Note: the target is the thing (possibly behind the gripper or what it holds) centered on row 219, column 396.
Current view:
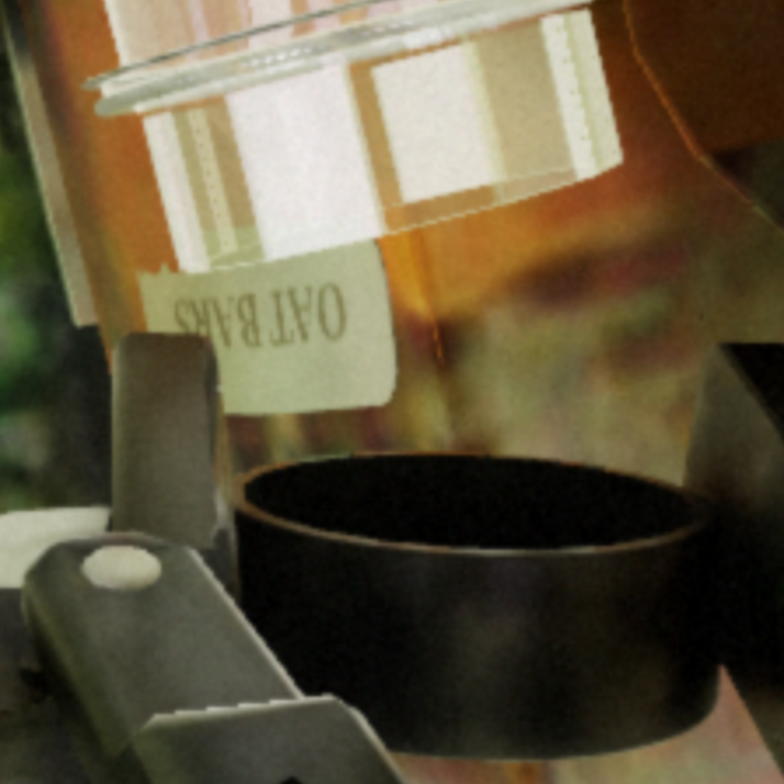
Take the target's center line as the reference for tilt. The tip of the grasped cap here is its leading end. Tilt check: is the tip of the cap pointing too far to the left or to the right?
right

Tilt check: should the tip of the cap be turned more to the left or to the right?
left

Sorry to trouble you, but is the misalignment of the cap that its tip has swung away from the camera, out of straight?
No

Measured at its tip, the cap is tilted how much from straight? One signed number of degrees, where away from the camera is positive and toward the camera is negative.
-2°

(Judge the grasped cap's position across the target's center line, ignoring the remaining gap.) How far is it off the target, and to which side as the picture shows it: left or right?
0.6 mm to the right

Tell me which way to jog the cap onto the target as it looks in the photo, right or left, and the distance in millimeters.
Left, 0.6 millimeters

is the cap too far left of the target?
no
